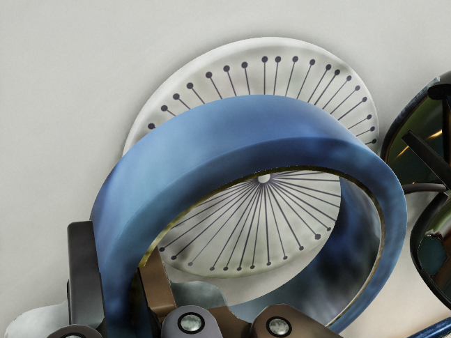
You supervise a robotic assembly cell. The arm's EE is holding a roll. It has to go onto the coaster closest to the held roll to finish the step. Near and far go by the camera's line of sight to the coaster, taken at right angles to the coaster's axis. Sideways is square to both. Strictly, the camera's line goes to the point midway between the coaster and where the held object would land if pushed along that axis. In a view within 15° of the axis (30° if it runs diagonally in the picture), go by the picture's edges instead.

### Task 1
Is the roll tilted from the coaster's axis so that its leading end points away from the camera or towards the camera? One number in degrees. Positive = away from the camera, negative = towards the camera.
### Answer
-1
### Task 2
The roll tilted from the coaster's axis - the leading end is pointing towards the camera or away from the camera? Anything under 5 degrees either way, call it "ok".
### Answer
ok
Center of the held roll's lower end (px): (241, 227)
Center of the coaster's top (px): (263, 178)
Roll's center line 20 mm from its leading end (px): (263, 269)
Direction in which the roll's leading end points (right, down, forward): [-0.37, -0.54, 0.76]
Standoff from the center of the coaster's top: 23 mm
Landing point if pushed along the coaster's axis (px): (221, 189)
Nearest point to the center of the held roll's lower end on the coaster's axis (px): (287, 213)
